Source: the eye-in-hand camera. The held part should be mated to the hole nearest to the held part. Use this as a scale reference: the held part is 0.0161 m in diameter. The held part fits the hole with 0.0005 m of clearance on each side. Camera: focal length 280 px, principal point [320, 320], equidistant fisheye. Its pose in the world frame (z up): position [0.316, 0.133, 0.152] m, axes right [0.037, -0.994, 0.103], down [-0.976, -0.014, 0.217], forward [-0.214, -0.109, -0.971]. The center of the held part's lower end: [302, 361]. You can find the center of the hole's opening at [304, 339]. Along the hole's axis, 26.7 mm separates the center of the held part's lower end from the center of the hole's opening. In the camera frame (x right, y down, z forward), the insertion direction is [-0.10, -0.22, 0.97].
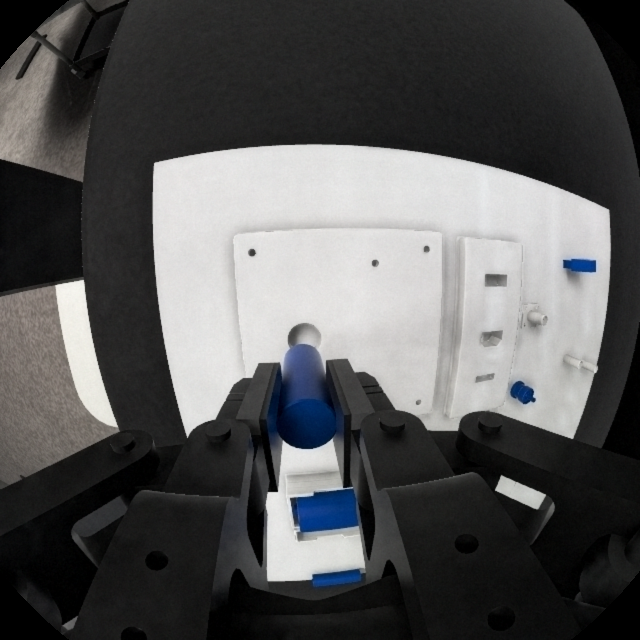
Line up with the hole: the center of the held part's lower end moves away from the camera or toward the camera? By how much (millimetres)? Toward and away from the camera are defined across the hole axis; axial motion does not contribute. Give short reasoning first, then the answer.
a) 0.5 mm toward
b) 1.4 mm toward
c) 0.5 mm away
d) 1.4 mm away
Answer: Leading end at [302, 361], hole at [304, 339]
Gap along the axis ≈ 26.7 mm
Pushed straight in, it lands at [300, 343]
Its miss has a component of 2.7 px away from the camera
Scale that way ≈ 1.87 px/mm
Offset = 2.7 / 1.87 = 1.4 mm
So: b

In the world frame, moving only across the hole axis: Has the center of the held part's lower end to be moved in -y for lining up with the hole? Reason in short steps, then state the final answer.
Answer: Move right ≈ 2.4 mm, along [0.16, -0.99, 0.00]
Move away from the camera ≈ -1.5 mm, along [-0.99, -0.16, 0.00]
y: 2.4 × -0.99 + -1.5 × -0.16 = -2.1 mm
So: Yes

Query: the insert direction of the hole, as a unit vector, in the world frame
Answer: [0.00, 0.00, -1.00]

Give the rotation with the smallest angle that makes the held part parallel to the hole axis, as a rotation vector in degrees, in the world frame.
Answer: [1, -1, 0]

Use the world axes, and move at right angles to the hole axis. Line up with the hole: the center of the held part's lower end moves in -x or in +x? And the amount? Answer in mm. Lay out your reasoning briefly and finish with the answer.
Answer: Move right ≈ 2.4 mm, along [0.16, -0.99, 0.00]
Move away from the camera ≈ -1.5 mm, along [-0.99, -0.16, 0.00]
x: 2.4 × 0.16 + -1.5 × -0.99 = 1.9 mm
So: 1.9 mm +x

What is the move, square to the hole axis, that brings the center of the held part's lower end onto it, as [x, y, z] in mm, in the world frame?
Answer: [1.8, -2.1, 0.0]
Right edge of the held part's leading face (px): [321, 359]
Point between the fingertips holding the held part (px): [305, 397]
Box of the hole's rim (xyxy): [288, 323, 321, 355]
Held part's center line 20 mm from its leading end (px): [304, 381]
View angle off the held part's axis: 20°
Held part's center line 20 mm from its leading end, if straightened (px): [305, 382]
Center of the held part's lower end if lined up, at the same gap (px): [307, 357]
